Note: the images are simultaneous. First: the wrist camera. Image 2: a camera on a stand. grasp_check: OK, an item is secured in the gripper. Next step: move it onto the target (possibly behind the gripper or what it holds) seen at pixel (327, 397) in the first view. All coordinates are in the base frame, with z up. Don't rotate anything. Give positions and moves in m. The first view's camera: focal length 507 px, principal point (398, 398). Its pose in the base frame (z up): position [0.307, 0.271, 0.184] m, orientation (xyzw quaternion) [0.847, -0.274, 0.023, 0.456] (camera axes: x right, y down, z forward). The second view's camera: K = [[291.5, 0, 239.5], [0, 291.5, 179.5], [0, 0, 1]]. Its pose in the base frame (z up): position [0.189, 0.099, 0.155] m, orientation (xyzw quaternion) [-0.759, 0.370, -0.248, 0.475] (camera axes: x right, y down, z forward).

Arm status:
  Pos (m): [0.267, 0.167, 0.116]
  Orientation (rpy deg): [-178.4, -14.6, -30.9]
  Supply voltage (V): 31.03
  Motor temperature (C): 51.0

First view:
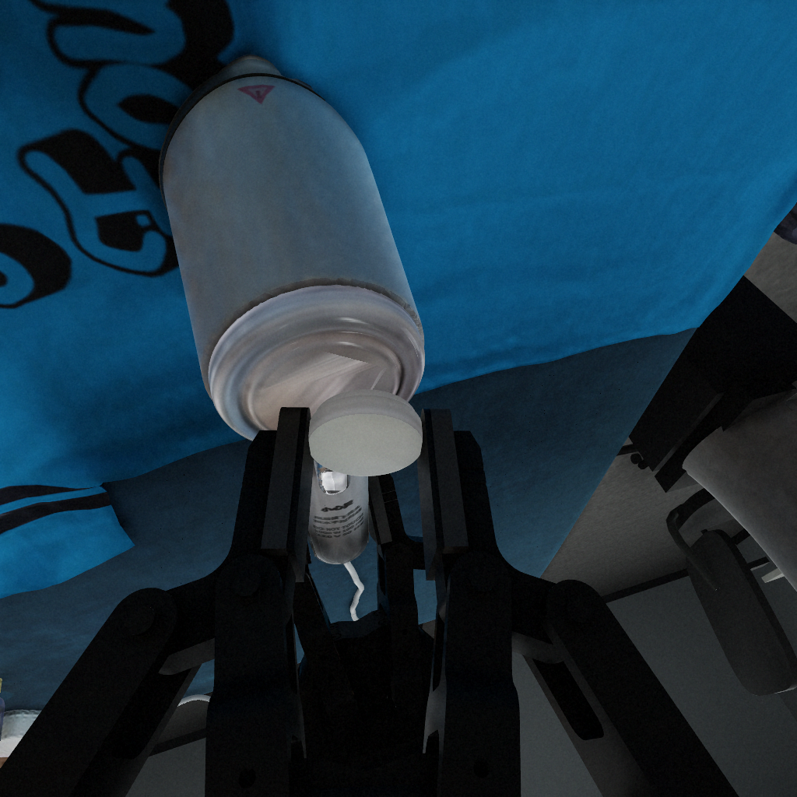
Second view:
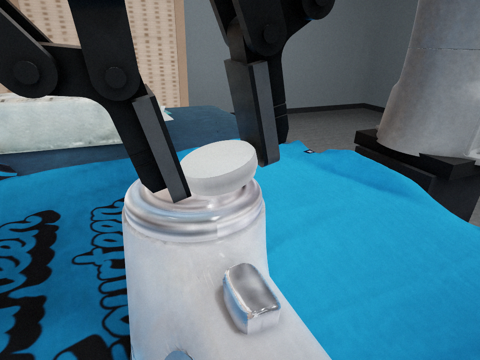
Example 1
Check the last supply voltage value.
31.03 V
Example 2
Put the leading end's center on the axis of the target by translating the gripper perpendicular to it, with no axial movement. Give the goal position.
[0.263, 0.178, 0.116]
